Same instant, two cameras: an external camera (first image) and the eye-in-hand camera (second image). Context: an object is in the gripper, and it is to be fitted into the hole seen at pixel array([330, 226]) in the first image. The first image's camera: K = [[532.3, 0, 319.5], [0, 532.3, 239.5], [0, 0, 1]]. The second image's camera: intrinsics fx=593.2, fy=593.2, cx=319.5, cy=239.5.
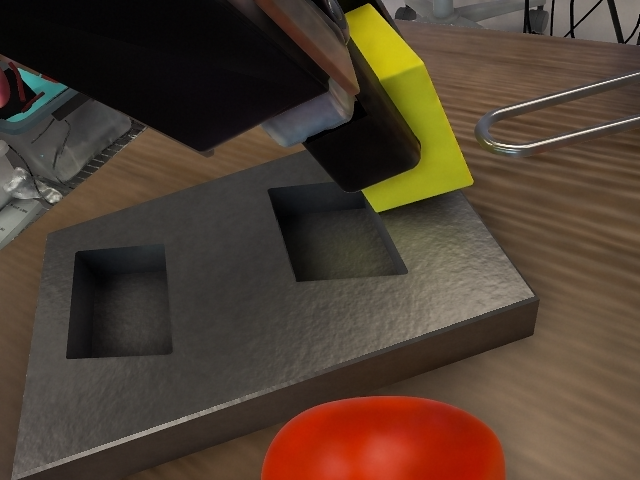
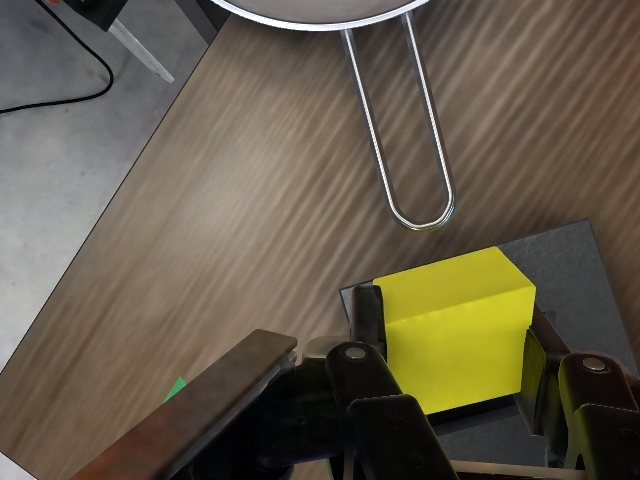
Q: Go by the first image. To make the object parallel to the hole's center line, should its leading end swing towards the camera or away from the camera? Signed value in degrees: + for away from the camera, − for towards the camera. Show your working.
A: If it were straight, the object would be seen about 50° from end-on
It's seen about 50° from end-on
Its back end leans 50 - 50 = 0°
Final answer: 0

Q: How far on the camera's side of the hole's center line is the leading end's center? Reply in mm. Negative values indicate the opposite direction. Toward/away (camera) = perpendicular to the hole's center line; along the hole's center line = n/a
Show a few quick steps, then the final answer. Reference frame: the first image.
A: The first image: leading end at (399, 160), hole at (330, 226)
The second image: leading end at (430, 305), hole at (491, 374)
Let g be the gap along the axis, d the offset away from the first image's camera, and s the offset to the right in the first image
s ≈ 23.2 mm
In the first image it looks 14.0 mm out along the axis: 0.71 g + 0.7 d - 0.08 s = 14.0
In the second image it looks -26.8 mm out along the axis: 0.23 g - 0.69 d - 0.69 s = -26.8
Solving: g = 5.2 mm, d = 17.4 mm
Final answer: -17.4

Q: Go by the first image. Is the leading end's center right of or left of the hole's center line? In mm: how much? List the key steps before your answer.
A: Leading end at (399, 160), hole at (330, 226)
Gap along the axis ≈ 4.9 mm
Pushed straight in, it lands at (400, 173)
Its miss has a component of 78.7 px right
Scale that way ≈ 3.39 px/mm
Offset = 78.7 / 3.39 = 23.2 mm
Final answer: 23.2 mm right
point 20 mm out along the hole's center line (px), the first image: (316, 174)
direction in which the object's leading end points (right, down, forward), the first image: [0.47, 0.57, 0.67]
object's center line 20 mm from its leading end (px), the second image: (439, 329)
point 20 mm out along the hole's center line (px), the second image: (504, 385)
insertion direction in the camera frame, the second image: [0.10, 0.06, 0.99]
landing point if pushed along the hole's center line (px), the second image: (429, 304)

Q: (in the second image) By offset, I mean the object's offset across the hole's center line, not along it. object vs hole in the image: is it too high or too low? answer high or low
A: high
